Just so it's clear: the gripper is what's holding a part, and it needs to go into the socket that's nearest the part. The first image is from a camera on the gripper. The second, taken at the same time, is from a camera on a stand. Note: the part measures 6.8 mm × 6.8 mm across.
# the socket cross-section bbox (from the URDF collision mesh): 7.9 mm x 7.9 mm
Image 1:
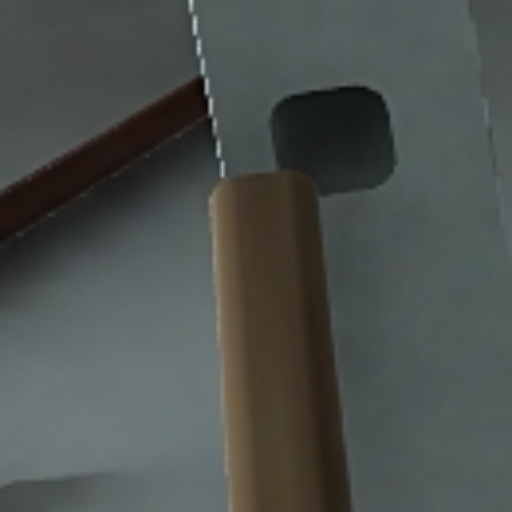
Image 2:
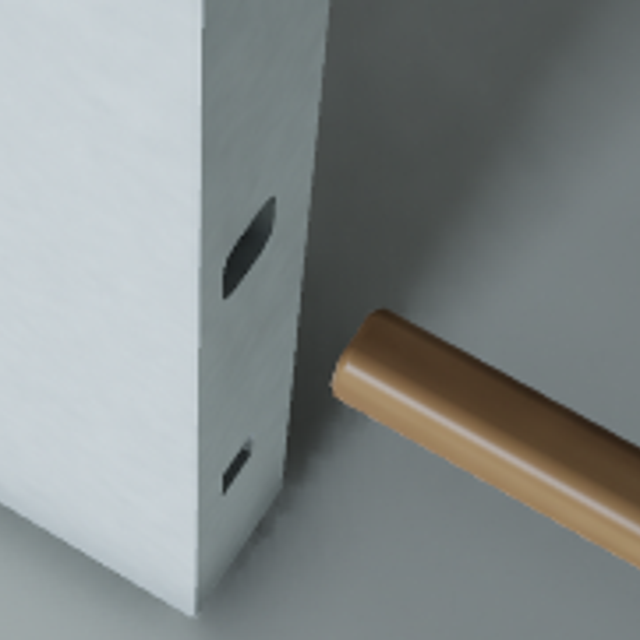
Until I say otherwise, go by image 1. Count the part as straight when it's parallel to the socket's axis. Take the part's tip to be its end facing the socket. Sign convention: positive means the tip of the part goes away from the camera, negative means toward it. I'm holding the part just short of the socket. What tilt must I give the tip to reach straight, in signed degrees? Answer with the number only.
4

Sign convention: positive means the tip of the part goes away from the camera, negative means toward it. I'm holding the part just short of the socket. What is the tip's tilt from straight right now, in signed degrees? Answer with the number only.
-4

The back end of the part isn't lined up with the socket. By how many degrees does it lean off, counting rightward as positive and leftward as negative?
+2°

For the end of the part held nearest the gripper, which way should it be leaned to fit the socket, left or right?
left

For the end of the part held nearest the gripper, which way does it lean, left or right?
right

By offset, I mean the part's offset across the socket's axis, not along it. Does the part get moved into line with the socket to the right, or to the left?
right

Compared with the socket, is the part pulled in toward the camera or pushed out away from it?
Pulled in

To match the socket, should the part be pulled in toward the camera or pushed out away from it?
Pushed out
